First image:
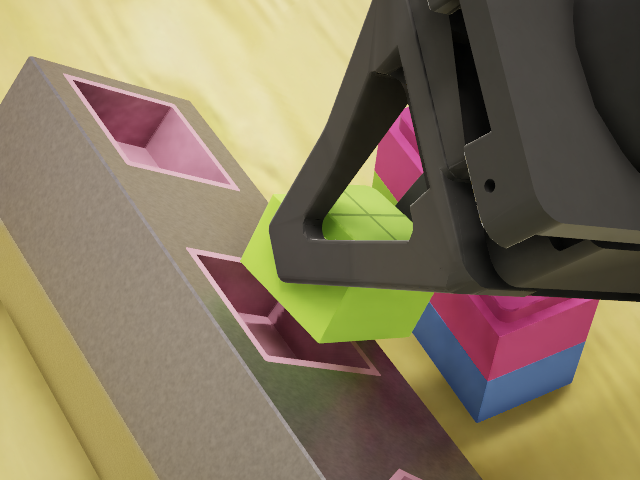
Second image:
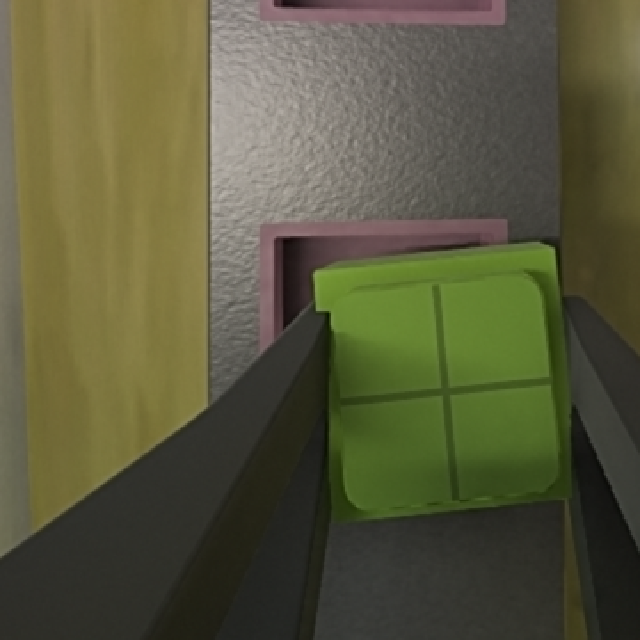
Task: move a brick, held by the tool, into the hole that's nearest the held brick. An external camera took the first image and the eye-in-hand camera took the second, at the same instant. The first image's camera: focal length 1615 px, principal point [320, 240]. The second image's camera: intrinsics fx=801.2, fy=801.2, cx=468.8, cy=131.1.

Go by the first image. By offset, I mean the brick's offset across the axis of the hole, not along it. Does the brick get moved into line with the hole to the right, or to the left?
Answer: left
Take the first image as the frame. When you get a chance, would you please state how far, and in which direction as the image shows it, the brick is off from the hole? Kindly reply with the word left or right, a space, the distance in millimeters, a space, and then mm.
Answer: right 6.1 mm
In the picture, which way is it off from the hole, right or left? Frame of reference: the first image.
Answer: right
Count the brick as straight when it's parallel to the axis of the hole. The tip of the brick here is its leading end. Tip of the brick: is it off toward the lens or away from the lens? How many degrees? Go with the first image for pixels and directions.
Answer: Away from the lens, 3.2°
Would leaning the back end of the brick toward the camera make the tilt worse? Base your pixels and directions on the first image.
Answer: Yes
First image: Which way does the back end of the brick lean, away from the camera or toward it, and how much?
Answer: Toward the camera, 3.2 degrees.
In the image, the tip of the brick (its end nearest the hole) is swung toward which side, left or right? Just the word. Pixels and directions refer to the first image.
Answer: right
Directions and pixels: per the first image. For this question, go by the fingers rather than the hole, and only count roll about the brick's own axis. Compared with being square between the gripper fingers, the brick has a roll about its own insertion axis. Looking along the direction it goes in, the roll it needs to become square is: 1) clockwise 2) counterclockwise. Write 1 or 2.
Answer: 1
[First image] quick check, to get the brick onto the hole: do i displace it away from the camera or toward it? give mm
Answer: toward the camera, 6.7 mm
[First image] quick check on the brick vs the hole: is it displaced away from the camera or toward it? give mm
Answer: away from the camera, 6.7 mm
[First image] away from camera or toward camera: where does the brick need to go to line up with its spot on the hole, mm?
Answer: toward camera, 6.7 mm
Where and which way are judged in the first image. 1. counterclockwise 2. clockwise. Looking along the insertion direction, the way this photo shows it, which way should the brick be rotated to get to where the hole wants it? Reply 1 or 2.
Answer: 2
